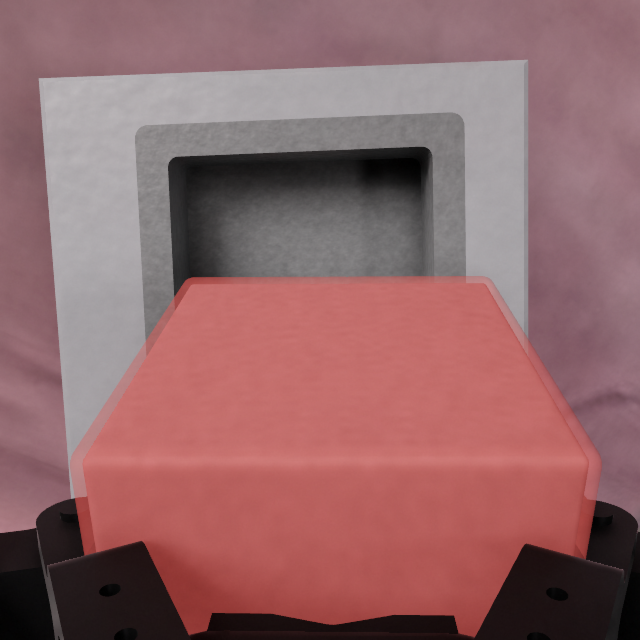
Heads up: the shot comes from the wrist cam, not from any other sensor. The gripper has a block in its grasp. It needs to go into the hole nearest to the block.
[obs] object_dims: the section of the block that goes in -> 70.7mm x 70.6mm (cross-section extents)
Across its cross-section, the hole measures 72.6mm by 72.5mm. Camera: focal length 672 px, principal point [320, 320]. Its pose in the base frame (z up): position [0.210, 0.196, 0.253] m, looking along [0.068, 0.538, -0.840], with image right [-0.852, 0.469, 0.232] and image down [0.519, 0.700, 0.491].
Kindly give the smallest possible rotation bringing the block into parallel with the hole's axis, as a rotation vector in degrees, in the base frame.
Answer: [14, -8, -4]
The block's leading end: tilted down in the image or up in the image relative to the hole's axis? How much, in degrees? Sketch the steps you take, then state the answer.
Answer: Leading end at [336, 409]
50 mm back along its center line: [335, 555]
If it were straight, that would be at [339, 480]
The difference has a component of 79.7 px down in the image
At about 5.52 px/mm, that's 79.7 / 5.52 = 14.4 mm
Its back end leans asin(14.4 / 50) = 17° that way, so its leading end points up in the image
So: 17° up
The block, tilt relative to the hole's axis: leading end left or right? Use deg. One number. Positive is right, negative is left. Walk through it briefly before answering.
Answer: Leading end at [336, 409]
50 mm back along its center line: [335, 555]
If it were straight, that would be at [339, 480]
The difference has a component of 3.9 px left
At about 5.74 px/mm, that's 3.9 / 5.74 = 0.7 mm
Its back end leans asin(0.7 / 50) = 1° that way, so its leading end points right
So: 1
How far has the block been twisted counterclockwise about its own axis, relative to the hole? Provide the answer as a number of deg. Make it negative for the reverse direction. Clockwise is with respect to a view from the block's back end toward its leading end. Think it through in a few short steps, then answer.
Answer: Across its leading end, its midline runs from [194, 408] to [479, 410]
Matched to the hole, that would run from [194, 412] to [479, 406]
So it's rolled about 2° clockwise
So: -2
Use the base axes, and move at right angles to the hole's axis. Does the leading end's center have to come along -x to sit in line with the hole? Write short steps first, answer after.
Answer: Move right ≈ -9.0 mm, along [-0.85, 0.46, 0.24]
Move down in the image ≈ -29.1 mm, along [0.52, 0.76, 0.39]
x: -9.0 × -0.85 + -29.1 × 0.52 = -7.5 mm
So: yes
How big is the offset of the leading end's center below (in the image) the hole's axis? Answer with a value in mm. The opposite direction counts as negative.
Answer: 29.1
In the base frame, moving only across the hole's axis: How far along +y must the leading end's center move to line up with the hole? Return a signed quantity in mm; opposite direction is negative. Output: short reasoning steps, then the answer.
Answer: Move right ≈ -9.0 mm, along [-0.85, 0.46, 0.24]
Move down in the image ≈ -29.1 mm, along [0.52, 0.76, 0.39]
y: -9.0 × 0.46 + -29.1 × 0.76 = -26.3 mm
So: -26.3
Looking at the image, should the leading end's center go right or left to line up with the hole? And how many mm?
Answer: 9.0 mm left
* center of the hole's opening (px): [303, 284]
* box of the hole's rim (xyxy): [165, 146, 436, 417]
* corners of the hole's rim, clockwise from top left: [165, 156], [432, 146], [436, 409], [180, 417]
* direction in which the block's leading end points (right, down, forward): [0.03, -0.39, 0.92]
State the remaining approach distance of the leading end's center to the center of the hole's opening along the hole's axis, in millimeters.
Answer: Can't tell exactly when looking along the axis: probably 15 to 34 mm. A look from the side would settle it.
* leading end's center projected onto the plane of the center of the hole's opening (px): [335, 388]
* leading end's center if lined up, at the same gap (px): [299, 290]
